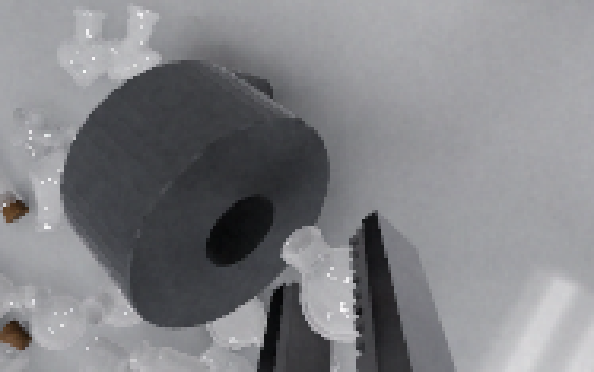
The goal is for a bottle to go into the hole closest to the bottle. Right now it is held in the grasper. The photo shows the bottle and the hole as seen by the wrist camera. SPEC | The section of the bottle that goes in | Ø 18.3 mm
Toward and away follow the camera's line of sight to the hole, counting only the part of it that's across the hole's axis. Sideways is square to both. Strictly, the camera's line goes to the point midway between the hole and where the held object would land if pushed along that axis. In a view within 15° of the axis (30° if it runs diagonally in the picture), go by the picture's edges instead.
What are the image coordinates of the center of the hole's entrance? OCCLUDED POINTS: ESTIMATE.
(241, 231)
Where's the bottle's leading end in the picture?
(298, 242)
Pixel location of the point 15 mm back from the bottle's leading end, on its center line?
(342, 290)
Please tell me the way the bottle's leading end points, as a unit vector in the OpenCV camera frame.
[-0.57, -0.57, 0.59]
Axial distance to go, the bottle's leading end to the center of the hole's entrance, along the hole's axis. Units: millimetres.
15 mm
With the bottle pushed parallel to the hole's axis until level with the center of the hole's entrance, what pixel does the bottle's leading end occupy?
(255, 204)
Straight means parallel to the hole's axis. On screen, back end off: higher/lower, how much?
Lower, 6°
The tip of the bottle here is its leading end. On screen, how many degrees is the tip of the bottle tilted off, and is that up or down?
6°, up
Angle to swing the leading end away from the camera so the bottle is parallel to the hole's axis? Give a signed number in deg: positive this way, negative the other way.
-2
